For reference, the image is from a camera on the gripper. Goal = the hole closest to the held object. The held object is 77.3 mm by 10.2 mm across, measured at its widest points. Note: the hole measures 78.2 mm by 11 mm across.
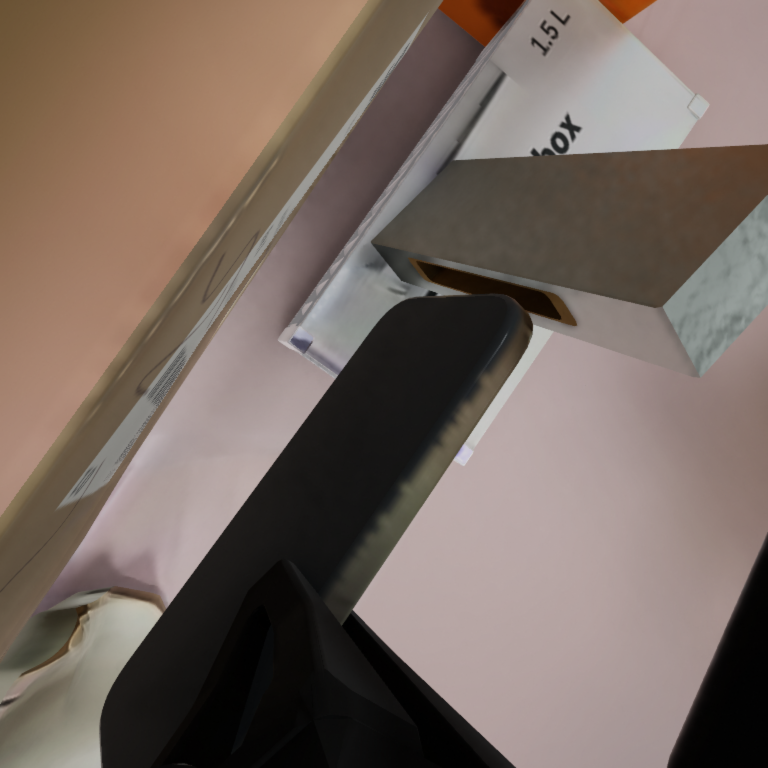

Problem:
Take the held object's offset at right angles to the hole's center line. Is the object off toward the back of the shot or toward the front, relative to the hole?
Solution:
Toward the front
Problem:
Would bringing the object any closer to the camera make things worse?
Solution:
Yes
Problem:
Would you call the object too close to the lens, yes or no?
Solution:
Yes
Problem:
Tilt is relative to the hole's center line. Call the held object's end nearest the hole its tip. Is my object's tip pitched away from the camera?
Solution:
Yes.
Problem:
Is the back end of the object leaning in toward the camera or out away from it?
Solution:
toward
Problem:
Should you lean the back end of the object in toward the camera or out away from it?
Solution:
away
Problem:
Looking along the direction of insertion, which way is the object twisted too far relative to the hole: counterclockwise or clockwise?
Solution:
counterclockwise
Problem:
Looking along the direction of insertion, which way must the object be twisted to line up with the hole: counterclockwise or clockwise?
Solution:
clockwise
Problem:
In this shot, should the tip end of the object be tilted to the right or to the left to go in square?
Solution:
It should be tilted to the right.
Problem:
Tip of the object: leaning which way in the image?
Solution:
Left
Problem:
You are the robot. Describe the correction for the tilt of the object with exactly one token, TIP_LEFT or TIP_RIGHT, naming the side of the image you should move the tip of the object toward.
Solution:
TIP_RIGHT
